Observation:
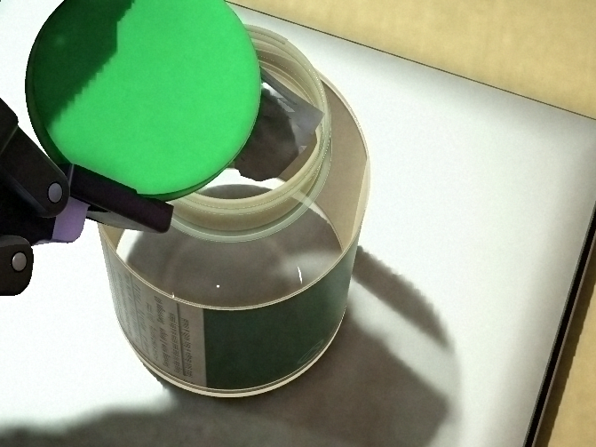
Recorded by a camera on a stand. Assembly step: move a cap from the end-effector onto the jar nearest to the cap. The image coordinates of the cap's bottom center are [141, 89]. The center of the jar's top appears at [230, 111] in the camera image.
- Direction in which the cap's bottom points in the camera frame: [-0.23, 0.06, 0.97]
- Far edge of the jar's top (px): [224, 21]
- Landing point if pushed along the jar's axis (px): [143, 110]
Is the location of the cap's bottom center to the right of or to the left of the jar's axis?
Left
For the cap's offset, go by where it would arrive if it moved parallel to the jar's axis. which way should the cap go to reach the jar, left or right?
right
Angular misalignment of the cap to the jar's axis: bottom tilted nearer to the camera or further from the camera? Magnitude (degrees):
14 degrees further
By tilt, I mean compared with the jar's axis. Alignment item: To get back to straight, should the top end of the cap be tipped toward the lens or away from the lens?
The top end should be tipped 14° away from the lens.
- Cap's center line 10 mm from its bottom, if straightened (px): [139, 73]
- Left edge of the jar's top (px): [131, 116]
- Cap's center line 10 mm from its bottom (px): [146, 83]
